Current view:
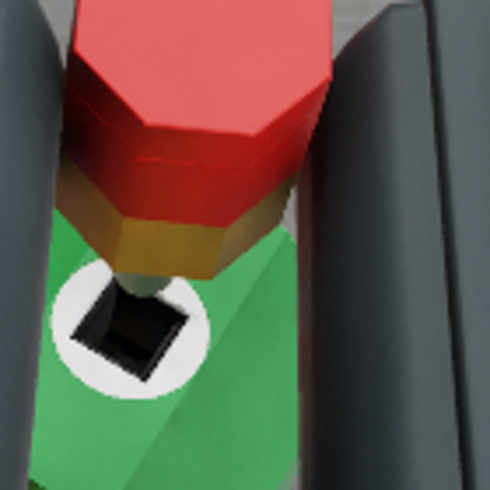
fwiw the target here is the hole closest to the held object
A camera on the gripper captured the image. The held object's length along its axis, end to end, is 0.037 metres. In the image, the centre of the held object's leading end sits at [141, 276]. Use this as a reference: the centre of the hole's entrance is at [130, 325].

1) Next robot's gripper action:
Swing the held object's tail end 7.2° further from the camera, pivoting on its bottom. Move the held object 3 mm further from the camera. Then slide it straight in.
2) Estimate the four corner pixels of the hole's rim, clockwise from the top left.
[117, 275], [185, 316], [144, 377], [75, 334]
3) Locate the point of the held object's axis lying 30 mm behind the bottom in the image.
[190, 75]
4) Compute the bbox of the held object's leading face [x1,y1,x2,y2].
[111, 248, 170, 304]
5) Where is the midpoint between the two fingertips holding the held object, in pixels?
[185, 35]
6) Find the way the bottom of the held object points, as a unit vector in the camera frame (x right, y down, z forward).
[-0.11, 0.63, 0.77]
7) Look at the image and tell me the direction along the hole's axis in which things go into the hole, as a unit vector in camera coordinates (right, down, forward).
[-0.14, 0.72, 0.68]
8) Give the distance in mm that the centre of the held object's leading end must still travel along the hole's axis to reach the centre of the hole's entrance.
12 mm
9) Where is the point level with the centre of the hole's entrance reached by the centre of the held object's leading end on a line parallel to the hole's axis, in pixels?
[121, 356]
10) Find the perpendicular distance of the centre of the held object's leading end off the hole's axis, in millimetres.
3 mm
